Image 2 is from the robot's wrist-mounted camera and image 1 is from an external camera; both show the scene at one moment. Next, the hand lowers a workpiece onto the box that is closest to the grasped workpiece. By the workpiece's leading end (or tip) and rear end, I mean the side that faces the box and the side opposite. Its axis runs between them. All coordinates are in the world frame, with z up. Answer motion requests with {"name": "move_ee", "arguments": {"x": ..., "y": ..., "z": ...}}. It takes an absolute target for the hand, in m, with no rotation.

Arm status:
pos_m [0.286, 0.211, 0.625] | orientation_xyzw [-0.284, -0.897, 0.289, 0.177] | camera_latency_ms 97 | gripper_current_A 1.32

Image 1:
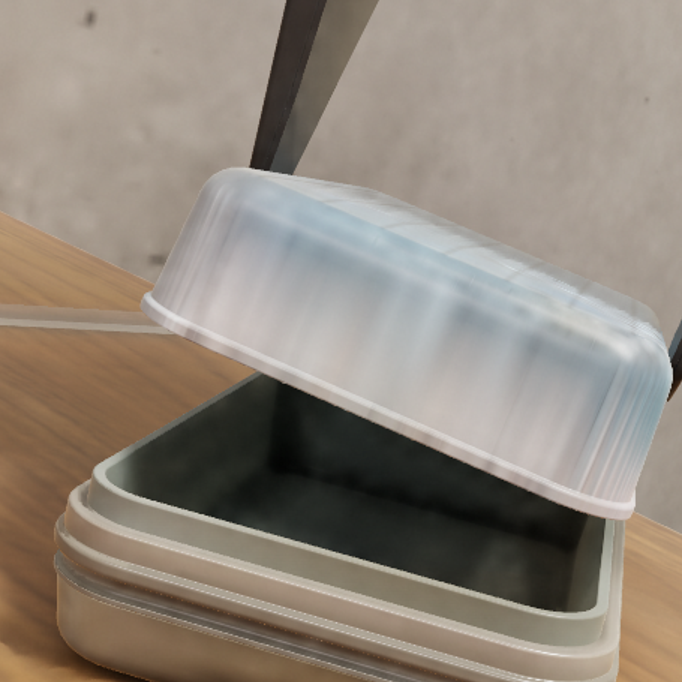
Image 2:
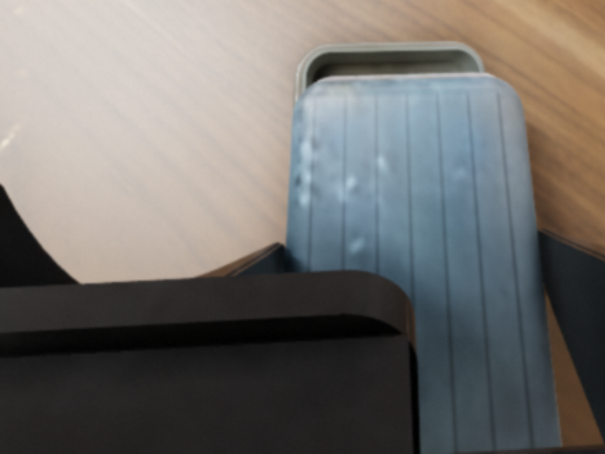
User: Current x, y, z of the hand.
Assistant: [0.286, 0.211, 0.625]
